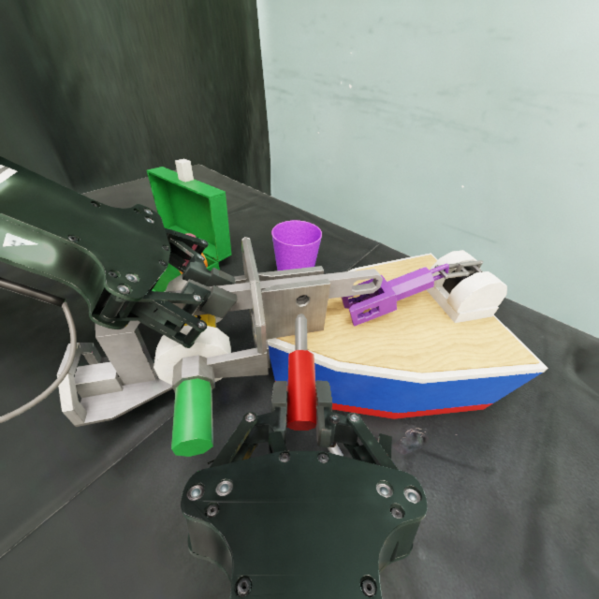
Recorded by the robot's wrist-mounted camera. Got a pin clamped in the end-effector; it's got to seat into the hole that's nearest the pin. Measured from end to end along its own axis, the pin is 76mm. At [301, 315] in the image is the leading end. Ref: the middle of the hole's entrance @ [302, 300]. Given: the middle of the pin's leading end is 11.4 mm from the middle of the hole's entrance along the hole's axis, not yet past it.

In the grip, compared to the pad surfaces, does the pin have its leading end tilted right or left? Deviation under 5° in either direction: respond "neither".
neither
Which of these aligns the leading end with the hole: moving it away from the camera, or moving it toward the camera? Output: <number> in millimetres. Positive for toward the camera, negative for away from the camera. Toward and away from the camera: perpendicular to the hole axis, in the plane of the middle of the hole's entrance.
2
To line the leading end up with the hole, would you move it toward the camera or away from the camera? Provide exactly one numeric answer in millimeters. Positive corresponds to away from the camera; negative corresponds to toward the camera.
-2
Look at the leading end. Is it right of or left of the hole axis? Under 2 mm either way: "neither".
Left
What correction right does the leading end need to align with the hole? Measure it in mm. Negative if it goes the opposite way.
5
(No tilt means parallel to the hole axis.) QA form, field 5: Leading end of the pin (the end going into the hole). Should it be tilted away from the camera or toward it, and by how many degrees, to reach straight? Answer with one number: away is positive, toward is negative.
2°
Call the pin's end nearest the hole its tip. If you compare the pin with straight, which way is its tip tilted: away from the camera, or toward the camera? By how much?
Toward the camera, 2 degrees
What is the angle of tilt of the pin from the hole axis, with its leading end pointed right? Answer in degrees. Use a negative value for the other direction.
14
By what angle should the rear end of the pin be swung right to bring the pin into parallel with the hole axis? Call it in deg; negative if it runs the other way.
14
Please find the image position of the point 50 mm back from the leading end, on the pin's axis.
[301, 380]
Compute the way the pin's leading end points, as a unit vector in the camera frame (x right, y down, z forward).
[0.00, -0.75, 0.66]
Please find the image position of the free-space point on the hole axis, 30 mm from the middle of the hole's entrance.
[313, 330]
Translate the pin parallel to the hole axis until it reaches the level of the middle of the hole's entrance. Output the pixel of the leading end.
[297, 304]
